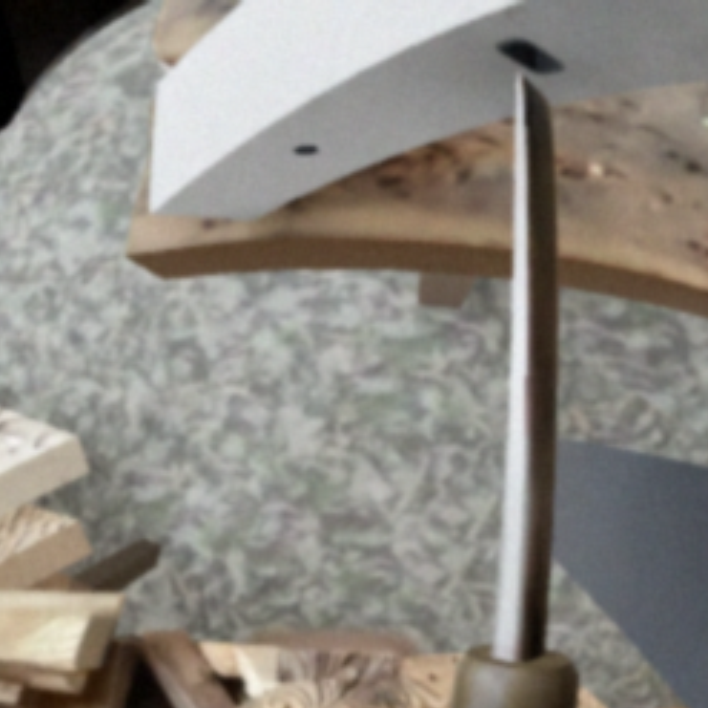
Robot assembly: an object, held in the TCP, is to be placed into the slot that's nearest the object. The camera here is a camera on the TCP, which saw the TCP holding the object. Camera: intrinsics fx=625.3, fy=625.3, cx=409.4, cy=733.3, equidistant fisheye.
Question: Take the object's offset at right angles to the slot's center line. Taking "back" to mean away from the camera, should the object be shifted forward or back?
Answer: back
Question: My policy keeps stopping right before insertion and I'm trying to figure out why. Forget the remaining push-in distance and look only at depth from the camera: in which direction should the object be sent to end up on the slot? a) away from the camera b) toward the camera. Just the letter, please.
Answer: a
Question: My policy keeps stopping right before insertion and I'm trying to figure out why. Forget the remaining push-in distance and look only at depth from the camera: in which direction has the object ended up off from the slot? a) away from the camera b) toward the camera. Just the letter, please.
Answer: b
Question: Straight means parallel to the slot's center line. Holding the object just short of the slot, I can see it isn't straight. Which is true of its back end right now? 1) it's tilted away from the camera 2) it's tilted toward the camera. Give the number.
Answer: 2
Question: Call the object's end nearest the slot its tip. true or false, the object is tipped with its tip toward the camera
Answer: false
